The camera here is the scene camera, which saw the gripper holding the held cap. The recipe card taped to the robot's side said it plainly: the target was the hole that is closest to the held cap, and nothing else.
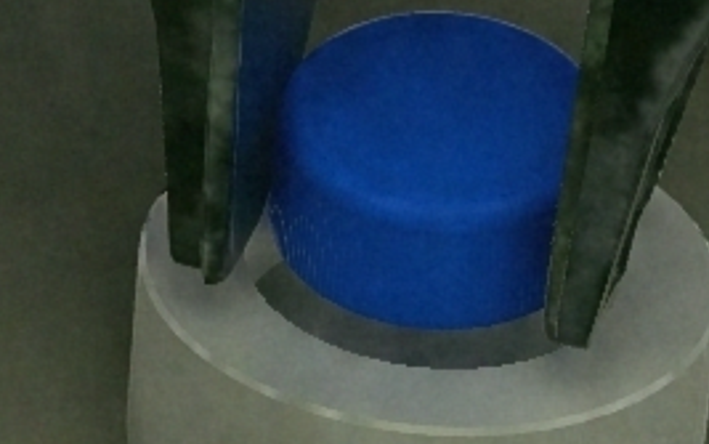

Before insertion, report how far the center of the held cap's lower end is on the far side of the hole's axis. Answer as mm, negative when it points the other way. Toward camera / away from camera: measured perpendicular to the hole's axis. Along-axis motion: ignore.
0
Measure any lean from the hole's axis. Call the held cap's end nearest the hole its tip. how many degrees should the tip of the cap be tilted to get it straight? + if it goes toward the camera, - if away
+7.9°
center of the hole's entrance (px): (432,262)
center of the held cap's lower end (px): (436,218)
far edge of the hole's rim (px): (442,162)
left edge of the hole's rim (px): (245,244)
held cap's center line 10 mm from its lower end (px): (441,136)
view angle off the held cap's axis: 49.1°
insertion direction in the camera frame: [-0.10, 0.84, 0.53]
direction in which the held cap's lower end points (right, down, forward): [-0.07, 0.77, 0.64]
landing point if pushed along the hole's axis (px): (432,259)
